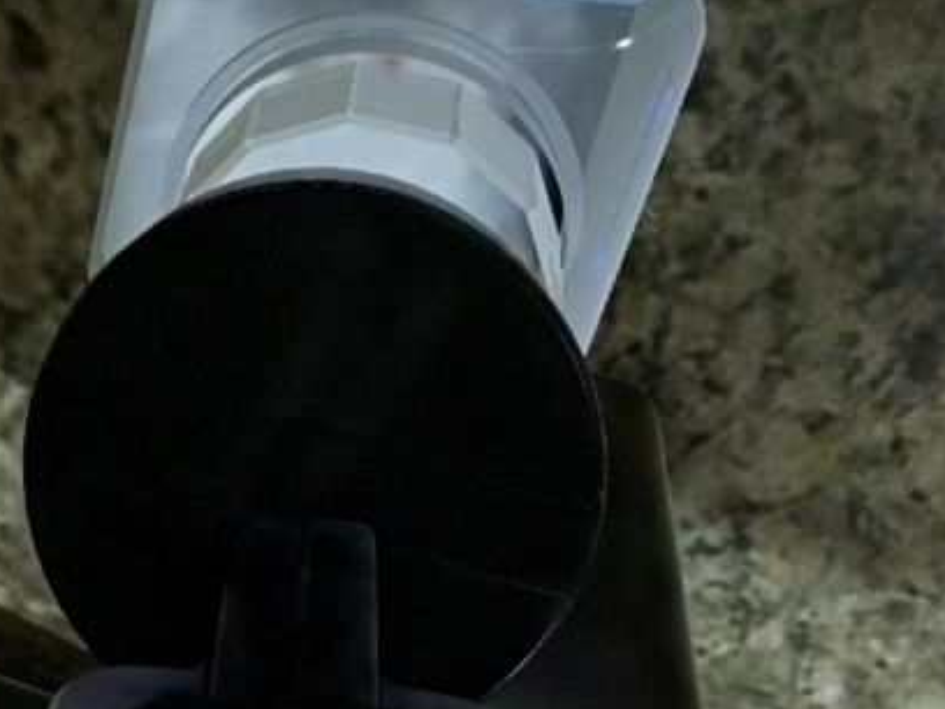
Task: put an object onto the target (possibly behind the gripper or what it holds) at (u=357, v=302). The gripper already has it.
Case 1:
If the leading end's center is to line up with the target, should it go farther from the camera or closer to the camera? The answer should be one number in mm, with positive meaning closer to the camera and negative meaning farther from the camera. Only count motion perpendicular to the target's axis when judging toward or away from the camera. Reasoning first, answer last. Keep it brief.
Leading end at (316, 431), target at (357, 302)
Gap along the axis ≈ 33.5 mm
Pushed straight on, it lands at (341, 285)
Its miss has a component of 13.9 px closer to the camera
Scale that way ≈ 7.29 px/mm
Offset = 13.9 / 7.29 = 1.9 mm
So: -1.9
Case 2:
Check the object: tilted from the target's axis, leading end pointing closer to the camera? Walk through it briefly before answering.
If it were straight, the object would be seen about 32° from end-on
It's seen about 12° from end-on
Its back end leans 32 - 12 = 20° closer to the camera, so its leading end points farther from the camera
So: No
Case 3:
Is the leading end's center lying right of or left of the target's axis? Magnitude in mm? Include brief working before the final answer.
Leading end at (316, 431), target at (357, 302)
Gap along the axis ≈ 33.5 mm
Pushed straight on, it lands at (341, 285)
Its miss has a component of 18.5 px left
Scale that way ≈ 8.24 px/mm
Offset = 18.5 / 8.24 = 2.2 mm
So: Left, 2.2 mm
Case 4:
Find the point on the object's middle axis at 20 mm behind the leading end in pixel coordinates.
(309, 475)
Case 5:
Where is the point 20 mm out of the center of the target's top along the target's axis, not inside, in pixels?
(344, 385)
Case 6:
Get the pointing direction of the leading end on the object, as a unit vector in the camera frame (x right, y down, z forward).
[0.08, -0.19, 0.98]
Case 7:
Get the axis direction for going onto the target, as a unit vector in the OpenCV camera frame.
[0.13, -0.51, 0.85]
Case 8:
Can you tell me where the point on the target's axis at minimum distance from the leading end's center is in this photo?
(335, 450)
